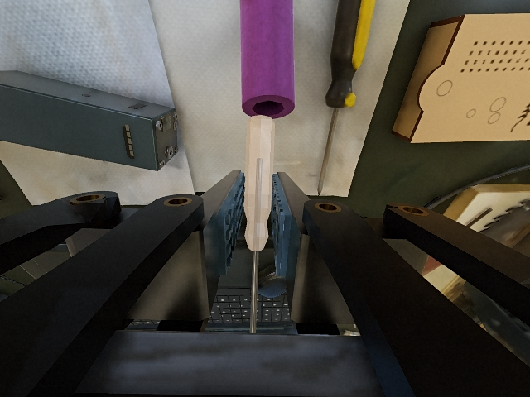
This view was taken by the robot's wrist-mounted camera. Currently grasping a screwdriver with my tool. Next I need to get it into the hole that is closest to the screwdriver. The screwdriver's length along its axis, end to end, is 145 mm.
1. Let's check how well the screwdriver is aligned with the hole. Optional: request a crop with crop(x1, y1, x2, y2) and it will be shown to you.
crop(210, 50, 380, 220)
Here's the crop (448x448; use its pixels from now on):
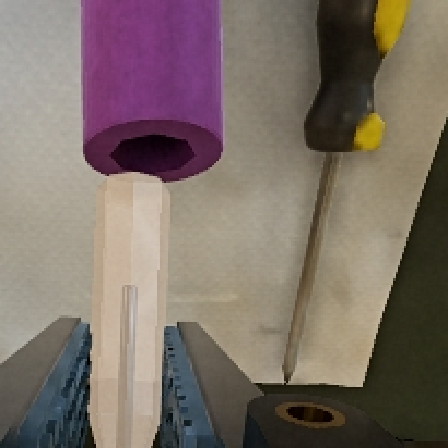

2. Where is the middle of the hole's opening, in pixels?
(152, 155)

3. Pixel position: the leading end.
(133, 184)

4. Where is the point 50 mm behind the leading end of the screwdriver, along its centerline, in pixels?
(124, 415)

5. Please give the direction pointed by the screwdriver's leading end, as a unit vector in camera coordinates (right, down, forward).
[0.04, -1.00, 0.01]

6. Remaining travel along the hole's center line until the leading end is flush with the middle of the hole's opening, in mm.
5.2 mm

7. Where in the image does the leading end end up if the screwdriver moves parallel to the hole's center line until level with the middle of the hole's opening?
(133, 160)

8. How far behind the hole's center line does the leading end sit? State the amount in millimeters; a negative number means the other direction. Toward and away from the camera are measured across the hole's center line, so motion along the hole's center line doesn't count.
2.3

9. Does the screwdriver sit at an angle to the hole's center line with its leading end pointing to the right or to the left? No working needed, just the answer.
right

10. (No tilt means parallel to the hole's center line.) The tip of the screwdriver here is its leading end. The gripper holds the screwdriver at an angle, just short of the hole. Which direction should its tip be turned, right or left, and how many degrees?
Left, 3 degrees
